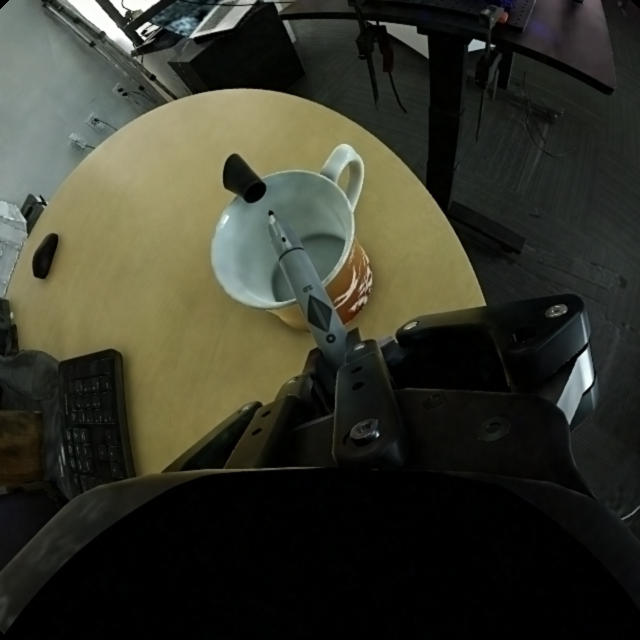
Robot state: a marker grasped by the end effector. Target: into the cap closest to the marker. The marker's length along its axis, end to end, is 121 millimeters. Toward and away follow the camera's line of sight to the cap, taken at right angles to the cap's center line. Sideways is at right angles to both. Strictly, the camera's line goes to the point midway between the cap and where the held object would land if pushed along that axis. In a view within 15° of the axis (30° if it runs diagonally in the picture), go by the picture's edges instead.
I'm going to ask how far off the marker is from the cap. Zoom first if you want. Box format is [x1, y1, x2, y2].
[230, 160, 330, 260]
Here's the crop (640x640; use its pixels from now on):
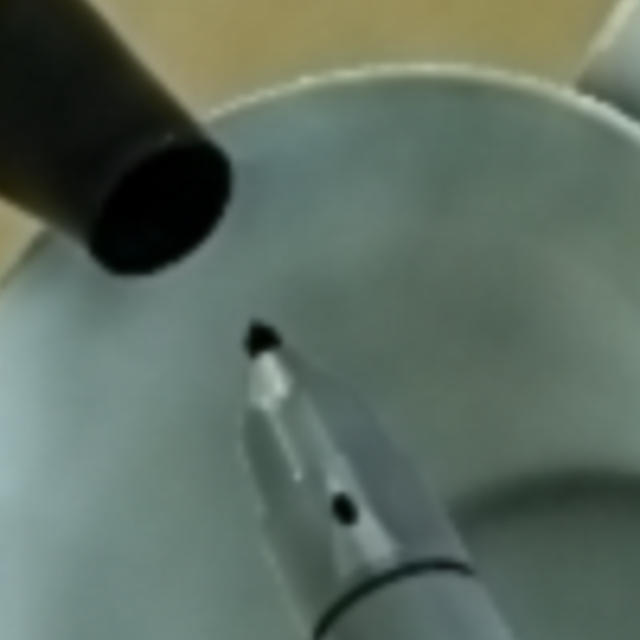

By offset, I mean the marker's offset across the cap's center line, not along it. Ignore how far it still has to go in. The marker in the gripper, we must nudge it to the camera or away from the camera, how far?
To the camera, 2.0 mm.

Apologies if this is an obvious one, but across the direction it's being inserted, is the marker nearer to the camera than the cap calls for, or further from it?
further

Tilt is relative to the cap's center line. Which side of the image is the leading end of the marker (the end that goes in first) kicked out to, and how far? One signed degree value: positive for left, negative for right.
-11°

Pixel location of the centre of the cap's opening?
[161, 208]

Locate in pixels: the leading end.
[250, 318]

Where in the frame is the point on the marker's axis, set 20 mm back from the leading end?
[326, 474]

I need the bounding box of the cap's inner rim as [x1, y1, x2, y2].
[97, 147, 224, 268]

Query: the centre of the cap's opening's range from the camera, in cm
19.4 cm

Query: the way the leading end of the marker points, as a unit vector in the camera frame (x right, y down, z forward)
[-0.41, -0.86, 0.31]

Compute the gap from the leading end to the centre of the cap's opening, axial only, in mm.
16.3

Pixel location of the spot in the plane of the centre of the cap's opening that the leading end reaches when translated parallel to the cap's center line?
[165, 223]

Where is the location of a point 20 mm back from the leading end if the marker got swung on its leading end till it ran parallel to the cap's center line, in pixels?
[367, 450]
